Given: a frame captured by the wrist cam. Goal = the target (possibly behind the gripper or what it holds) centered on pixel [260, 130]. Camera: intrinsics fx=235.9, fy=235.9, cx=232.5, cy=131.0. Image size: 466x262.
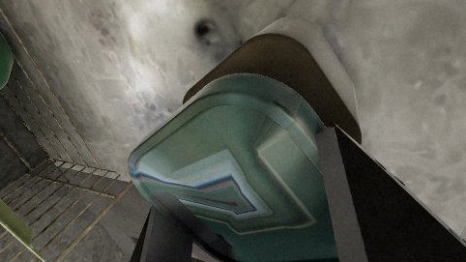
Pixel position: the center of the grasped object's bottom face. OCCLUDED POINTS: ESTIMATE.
(244, 186)

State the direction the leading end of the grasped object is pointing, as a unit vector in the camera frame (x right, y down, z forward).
[0.36, -0.56, 0.75]

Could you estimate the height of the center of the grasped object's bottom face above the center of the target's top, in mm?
39 mm

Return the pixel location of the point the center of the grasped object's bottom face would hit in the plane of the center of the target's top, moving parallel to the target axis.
(265, 138)

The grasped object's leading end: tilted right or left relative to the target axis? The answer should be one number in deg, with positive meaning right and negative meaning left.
0

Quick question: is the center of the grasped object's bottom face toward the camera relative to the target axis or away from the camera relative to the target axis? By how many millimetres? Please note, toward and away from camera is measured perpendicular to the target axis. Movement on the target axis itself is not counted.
away, 4 mm

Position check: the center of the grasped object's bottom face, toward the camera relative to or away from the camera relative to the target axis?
away

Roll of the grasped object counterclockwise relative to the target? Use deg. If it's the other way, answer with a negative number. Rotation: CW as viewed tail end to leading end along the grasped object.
+1

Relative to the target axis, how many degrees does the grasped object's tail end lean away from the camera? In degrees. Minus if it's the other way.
0
